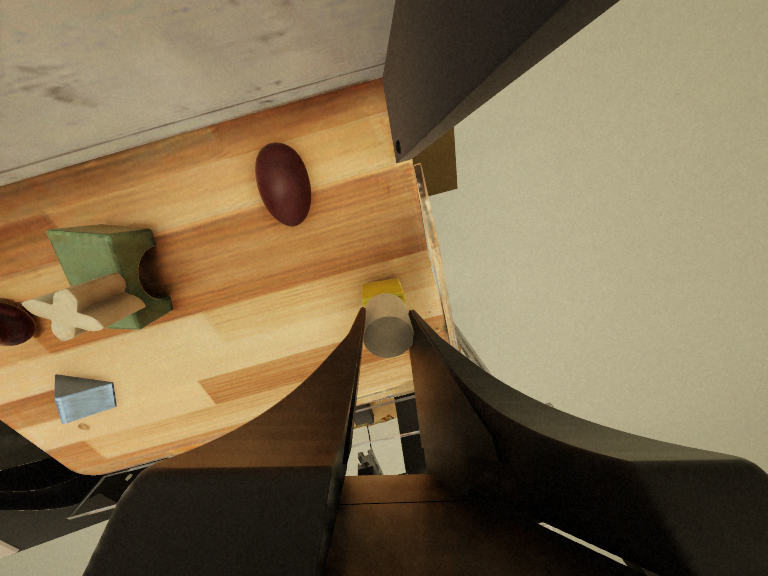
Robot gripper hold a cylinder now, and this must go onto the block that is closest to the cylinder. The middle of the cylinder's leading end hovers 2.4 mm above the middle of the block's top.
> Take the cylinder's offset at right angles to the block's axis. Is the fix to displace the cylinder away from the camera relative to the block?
Yes
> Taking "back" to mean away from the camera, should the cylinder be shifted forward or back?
back
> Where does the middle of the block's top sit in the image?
(385, 314)
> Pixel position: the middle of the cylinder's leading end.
(385, 312)
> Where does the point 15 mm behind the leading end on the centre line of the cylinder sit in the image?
(386, 323)
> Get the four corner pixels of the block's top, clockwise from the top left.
(361, 300), (403, 292), (408, 327), (368, 334)
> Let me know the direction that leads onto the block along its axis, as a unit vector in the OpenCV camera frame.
[-0.09, -0.38, 0.92]
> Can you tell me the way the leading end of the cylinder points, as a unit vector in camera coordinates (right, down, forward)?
[-0.06, -0.39, 0.92]
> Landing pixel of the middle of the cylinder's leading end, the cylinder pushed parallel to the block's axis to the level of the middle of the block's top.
(384, 310)
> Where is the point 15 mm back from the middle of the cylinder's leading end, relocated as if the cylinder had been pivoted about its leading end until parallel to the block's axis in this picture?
(387, 323)
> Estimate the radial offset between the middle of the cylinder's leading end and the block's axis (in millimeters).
3.2 mm
